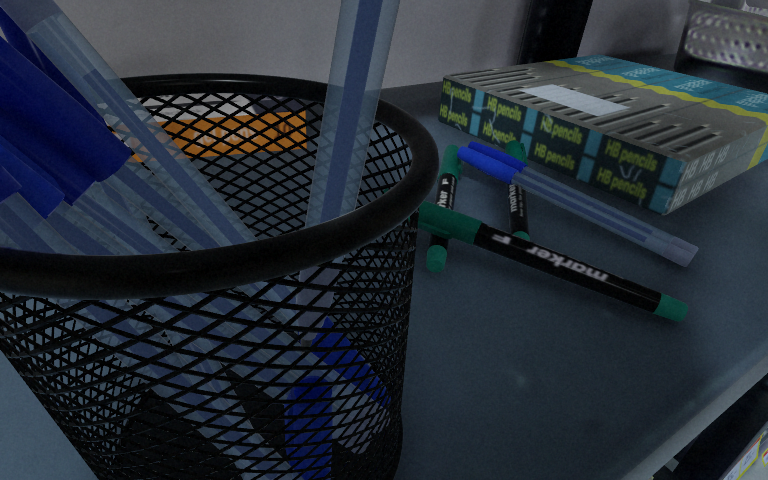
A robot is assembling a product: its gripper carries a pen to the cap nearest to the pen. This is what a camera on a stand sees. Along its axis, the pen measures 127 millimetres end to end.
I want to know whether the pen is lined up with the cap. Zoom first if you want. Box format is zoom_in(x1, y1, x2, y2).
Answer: zoom_in(210, 250, 440, 480)
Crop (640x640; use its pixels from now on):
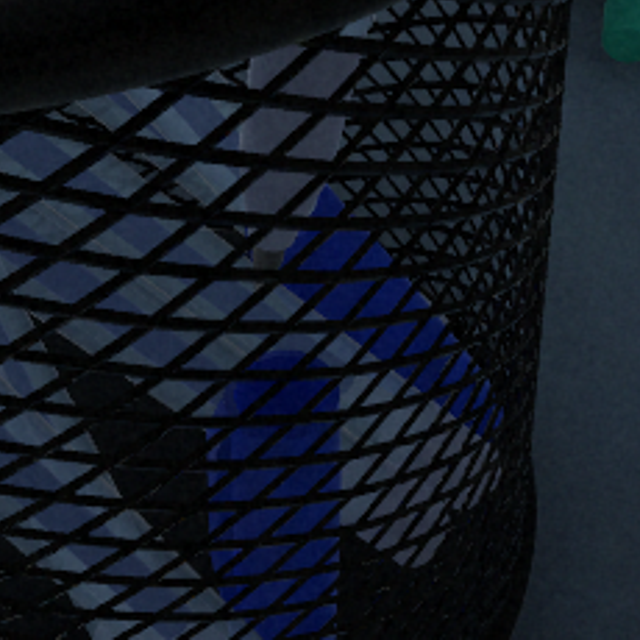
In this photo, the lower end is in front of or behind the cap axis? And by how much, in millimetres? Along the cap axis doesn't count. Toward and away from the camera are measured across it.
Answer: 5.0 mm in front
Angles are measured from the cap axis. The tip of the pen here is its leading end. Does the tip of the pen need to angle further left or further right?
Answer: Further right
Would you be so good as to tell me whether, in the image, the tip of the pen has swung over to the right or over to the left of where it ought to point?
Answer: It has swung 10° over to the left.
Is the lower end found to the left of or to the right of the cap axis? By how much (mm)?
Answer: 1.3 mm left
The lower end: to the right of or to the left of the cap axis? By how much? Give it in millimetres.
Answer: 1.3 mm left
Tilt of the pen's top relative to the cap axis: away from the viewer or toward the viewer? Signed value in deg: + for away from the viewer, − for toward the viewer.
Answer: 0
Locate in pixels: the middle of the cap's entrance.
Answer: (281, 392)
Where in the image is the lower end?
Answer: (259, 298)
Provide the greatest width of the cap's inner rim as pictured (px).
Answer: 94
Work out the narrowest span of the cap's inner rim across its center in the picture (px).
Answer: 73
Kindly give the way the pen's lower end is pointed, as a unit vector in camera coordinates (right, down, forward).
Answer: [-0.22, 0.84, 0.49]
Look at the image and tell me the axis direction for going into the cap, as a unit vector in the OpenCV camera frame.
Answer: [-0.06, 0.85, 0.53]
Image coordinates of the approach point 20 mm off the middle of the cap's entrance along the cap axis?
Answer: (274, 206)
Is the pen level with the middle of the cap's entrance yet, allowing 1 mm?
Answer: No
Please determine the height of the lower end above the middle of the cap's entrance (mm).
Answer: 15.9
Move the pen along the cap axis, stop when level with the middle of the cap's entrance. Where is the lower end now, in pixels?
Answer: (266, 445)
